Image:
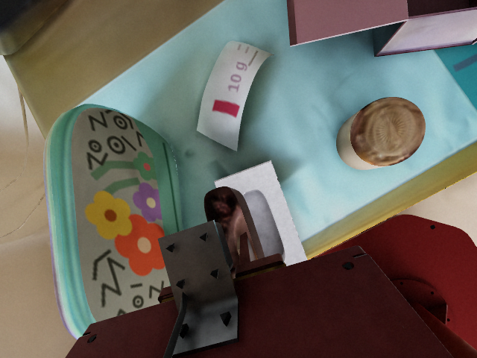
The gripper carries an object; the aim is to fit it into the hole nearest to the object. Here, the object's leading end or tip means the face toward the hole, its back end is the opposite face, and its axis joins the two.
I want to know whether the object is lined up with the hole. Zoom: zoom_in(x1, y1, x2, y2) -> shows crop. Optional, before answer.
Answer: zoom_in(190, 160, 330, 300)
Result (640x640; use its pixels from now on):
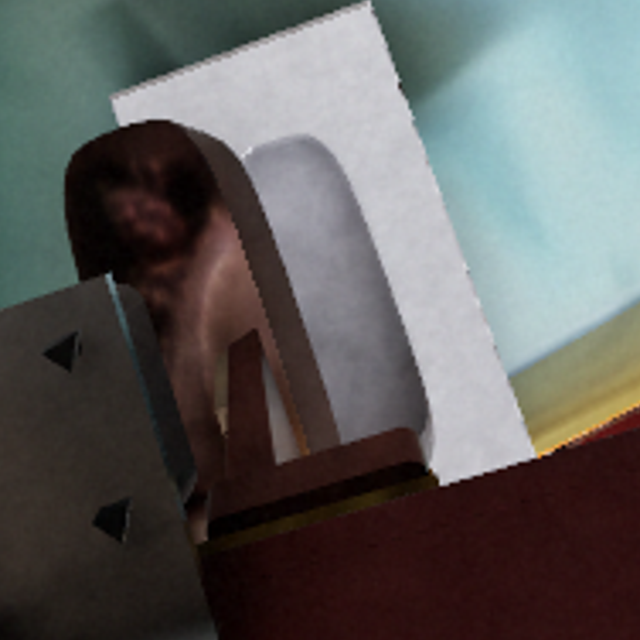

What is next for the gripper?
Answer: Tilt the object's back end 4 degrees to the right and 6 degrees toward the bottom of the picture, pivoting on its leading end. Move the object 17.9 mm to the right and 1.9 mm toward the bottom of the picture. Then push it straight in.
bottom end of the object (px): (233, 337)
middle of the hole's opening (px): (330, 311)
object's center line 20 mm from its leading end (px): (212, 349)
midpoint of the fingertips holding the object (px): (202, 341)
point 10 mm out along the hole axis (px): (329, 320)
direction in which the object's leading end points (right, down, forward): [0.20, 0.11, 0.97]

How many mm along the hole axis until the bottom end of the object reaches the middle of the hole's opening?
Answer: Can't tell exactly when looking along the axis: probably 14 to 40 mm. A side view would help.
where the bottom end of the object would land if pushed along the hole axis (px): (251, 301)
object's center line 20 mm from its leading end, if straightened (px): (220, 362)
